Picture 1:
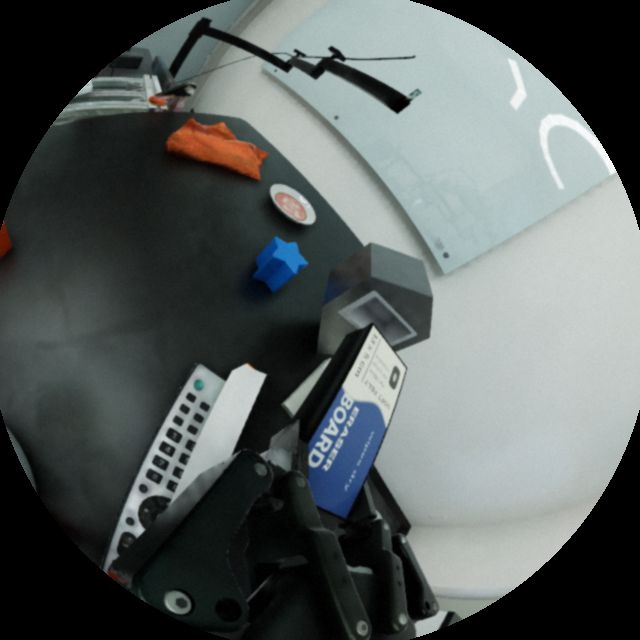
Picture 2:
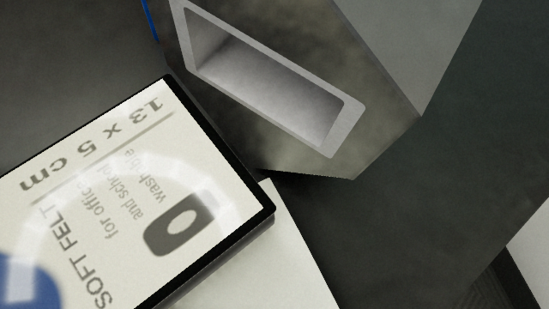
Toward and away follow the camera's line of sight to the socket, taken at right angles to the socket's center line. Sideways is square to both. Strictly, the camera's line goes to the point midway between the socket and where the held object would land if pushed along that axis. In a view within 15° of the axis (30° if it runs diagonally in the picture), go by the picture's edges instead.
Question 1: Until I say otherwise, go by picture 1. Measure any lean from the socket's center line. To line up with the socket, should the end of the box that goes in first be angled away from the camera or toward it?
toward

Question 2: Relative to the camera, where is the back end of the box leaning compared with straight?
Toward the camera

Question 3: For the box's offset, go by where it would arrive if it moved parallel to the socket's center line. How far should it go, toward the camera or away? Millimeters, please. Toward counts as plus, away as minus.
+6 mm

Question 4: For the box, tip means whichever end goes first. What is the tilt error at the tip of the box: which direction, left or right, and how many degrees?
Right, 15°

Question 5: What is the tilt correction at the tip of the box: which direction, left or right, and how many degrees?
Left, 15°

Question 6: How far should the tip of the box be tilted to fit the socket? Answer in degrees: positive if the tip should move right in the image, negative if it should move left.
-15°

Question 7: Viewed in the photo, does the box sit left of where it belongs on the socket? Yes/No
Yes
